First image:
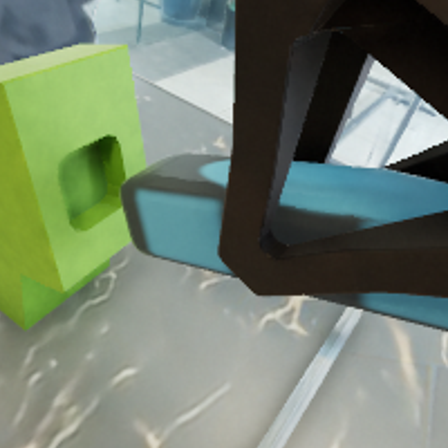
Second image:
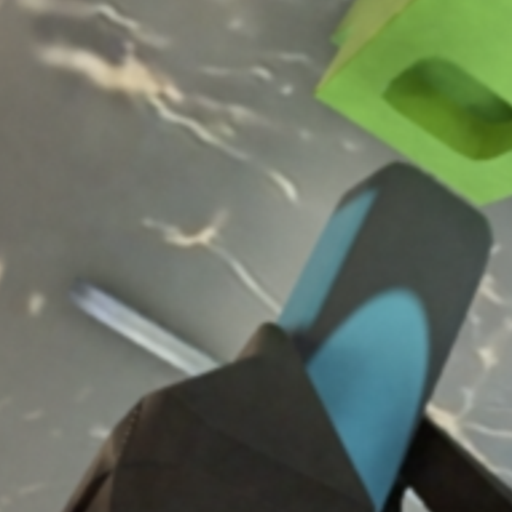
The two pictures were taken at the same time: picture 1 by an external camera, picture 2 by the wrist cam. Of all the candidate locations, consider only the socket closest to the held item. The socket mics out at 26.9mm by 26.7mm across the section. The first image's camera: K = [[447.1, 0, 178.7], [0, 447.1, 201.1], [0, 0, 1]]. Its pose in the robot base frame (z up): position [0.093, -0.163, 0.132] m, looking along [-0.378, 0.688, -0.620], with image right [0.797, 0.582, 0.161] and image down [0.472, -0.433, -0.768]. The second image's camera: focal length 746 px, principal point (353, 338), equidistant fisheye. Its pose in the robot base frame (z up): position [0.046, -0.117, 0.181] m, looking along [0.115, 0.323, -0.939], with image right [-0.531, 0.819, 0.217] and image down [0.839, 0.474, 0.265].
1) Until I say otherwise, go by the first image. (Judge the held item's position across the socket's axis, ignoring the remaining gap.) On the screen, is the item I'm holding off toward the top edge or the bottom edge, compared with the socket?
bottom
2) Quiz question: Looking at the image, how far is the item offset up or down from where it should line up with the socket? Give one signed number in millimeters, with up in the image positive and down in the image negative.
-1 mm
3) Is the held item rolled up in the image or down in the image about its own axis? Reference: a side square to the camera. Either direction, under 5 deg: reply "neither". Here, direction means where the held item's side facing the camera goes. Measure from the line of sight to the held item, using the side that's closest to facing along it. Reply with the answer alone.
down
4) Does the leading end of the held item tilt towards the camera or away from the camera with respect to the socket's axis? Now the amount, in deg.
away, 4 deg
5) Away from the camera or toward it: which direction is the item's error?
Away from the camera.
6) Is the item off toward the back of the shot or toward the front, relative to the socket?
Toward the back
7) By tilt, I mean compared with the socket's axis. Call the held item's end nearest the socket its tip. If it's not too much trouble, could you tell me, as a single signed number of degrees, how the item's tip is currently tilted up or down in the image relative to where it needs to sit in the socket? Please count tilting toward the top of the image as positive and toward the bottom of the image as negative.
-4°
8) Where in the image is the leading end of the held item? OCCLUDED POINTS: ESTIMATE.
(147, 201)
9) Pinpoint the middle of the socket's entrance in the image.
(96, 183)
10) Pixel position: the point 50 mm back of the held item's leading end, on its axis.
(302, 226)
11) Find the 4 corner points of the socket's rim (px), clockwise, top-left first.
(53, 160), (117, 129), (130, 201), (74, 239)
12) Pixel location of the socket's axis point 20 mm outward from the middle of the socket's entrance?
(143, 195)
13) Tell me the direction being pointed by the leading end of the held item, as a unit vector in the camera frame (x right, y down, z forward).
[-0.78, -0.12, 0.61]
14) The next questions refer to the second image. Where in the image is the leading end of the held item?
(424, 200)
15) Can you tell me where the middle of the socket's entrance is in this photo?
(457, 112)
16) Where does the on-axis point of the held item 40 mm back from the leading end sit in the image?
(336, 387)
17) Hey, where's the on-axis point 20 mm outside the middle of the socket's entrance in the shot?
(415, 196)
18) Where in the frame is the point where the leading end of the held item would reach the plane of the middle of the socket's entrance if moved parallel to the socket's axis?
(460, 128)
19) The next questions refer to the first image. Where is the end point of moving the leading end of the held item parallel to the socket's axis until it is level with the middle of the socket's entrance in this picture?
(105, 190)
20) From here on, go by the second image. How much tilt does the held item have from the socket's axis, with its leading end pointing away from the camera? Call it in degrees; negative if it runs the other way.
+5
